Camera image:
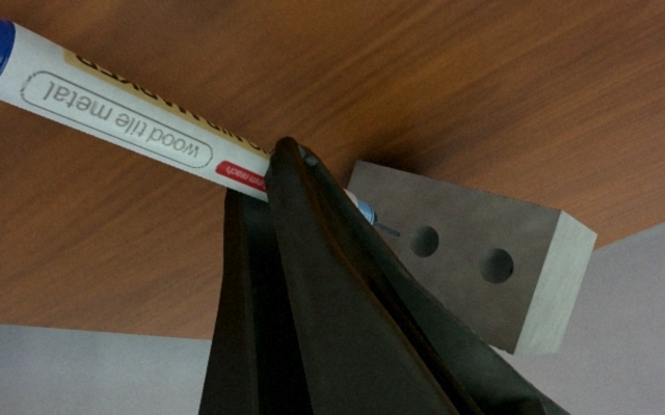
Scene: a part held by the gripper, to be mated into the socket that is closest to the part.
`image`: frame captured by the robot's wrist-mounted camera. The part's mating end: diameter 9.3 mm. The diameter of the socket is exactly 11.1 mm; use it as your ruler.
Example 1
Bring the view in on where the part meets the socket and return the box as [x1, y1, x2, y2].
[350, 180, 460, 290]
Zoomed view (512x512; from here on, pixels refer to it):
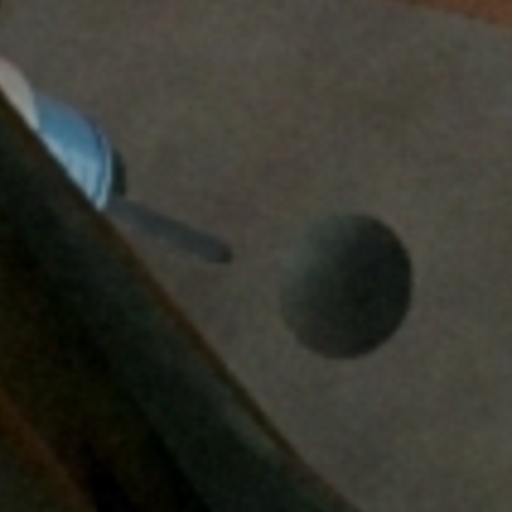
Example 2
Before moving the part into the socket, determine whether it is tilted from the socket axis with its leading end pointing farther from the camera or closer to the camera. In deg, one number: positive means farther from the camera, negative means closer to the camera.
1.2
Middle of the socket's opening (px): (344,285)
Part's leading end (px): (227,256)
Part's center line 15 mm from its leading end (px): (117,208)
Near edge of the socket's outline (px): (409,304)
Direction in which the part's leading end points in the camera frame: [0.57, 0.25, 0.78]
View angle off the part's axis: 30.8 degrees
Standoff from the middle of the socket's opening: 16.0 mm
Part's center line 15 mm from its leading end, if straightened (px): (109,222)
